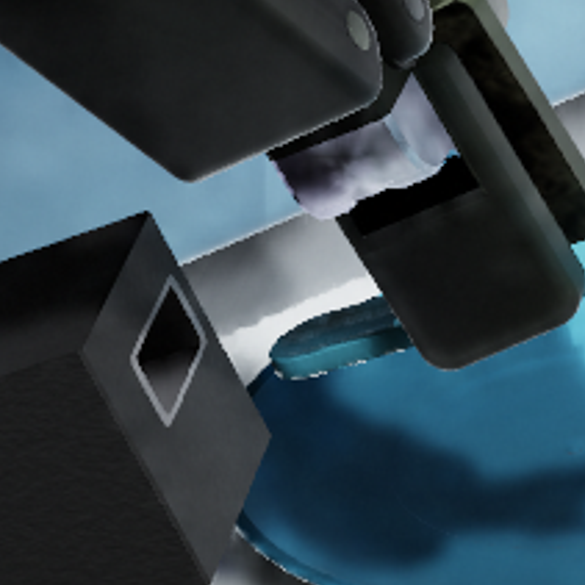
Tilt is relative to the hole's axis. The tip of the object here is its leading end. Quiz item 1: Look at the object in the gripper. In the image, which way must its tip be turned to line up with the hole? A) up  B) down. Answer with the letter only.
B

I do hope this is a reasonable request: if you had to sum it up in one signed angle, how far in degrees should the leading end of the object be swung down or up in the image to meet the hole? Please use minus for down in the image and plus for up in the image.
-2°

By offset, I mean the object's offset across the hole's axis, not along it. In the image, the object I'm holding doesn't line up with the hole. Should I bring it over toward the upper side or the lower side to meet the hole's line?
upper

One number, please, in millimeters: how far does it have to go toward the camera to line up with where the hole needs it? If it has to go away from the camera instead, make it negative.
+12.9 mm

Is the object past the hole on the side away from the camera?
Yes

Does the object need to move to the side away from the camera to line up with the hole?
No
